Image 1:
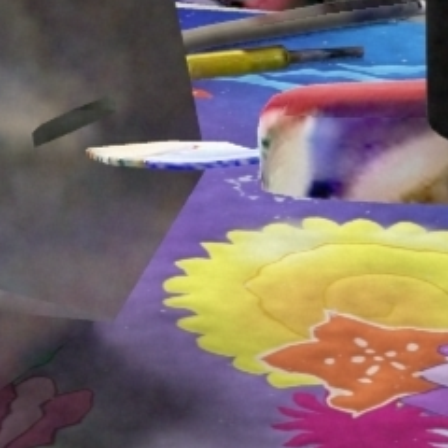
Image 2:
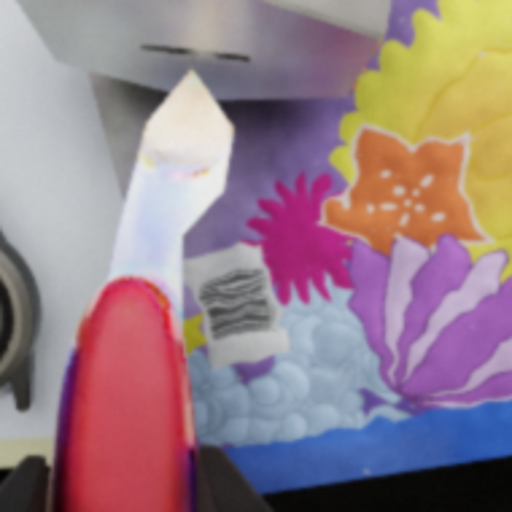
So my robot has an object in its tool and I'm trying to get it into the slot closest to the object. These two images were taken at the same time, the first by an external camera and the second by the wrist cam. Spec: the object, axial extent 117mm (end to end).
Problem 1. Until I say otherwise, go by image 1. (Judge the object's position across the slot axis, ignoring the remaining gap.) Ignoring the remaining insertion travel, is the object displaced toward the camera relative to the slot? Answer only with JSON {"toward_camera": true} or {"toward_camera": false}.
{"toward_camera": false}
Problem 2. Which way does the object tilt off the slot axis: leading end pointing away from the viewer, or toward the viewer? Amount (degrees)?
Toward, 4°
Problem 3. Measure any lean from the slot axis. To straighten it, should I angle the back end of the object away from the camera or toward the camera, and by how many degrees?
Toward the camera, 4 degrees
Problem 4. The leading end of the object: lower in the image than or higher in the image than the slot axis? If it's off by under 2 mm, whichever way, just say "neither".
Lower
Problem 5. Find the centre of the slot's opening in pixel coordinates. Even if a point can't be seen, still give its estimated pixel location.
(74,119)
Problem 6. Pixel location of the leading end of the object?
(87,152)
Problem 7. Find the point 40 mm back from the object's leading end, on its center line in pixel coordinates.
(368,151)
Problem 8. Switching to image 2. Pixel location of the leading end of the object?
(192,69)
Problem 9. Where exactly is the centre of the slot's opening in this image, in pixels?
(194,52)
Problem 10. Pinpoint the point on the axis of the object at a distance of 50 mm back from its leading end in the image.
(162,407)
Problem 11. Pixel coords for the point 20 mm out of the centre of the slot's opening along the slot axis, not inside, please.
(171,191)
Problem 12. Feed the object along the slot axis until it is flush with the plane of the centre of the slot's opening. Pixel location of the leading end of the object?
(194,61)
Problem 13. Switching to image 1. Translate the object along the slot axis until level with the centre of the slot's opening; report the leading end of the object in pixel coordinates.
(80,152)
